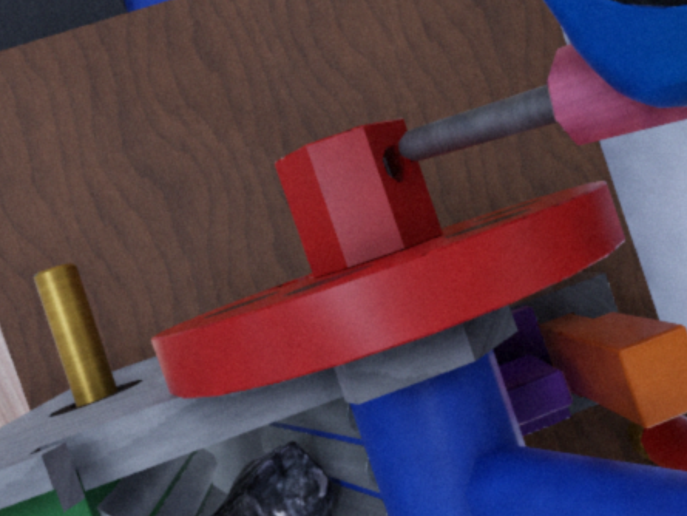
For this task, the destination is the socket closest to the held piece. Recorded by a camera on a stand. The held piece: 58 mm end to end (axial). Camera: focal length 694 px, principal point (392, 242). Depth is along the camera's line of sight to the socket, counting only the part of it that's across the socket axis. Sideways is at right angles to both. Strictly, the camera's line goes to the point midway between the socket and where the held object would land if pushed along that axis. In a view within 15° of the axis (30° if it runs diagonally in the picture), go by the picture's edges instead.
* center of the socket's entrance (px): (397, 163)
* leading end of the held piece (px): (404, 148)
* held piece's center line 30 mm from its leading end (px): (572, 97)
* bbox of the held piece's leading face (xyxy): [394, 134, 415, 162]
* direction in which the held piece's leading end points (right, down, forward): [-0.69, 0.11, 0.72]
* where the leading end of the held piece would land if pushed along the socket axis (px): (401, 149)
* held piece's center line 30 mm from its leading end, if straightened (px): (563, 75)
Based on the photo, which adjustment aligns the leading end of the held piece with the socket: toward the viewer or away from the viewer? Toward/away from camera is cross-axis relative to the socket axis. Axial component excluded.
toward
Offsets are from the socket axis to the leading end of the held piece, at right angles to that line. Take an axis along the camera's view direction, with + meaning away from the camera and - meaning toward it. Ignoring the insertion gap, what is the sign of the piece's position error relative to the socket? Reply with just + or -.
+
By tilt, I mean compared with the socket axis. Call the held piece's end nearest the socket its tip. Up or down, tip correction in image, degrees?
Down 6°
